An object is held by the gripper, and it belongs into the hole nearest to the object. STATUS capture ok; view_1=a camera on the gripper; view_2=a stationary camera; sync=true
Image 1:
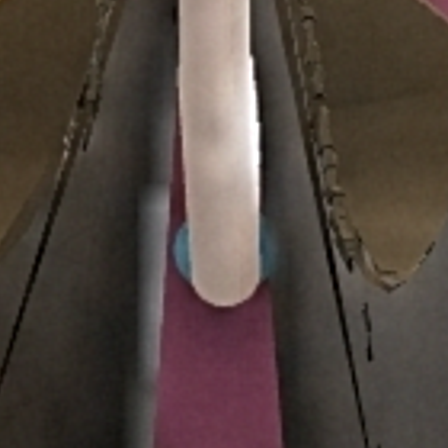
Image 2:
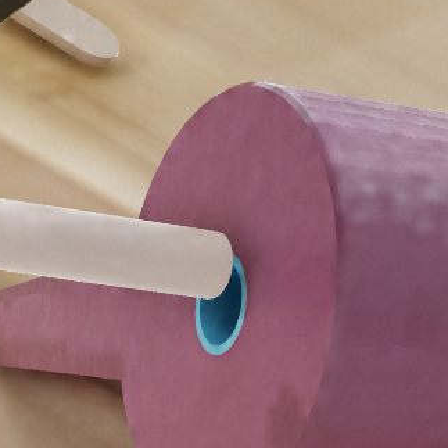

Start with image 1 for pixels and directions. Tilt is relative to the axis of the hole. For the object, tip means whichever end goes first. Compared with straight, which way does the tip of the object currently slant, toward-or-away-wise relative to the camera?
Away from the camera

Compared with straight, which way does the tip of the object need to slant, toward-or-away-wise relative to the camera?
Toward the camera

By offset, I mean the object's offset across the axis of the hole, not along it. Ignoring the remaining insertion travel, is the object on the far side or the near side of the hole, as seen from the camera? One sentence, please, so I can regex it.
It is on the near side.
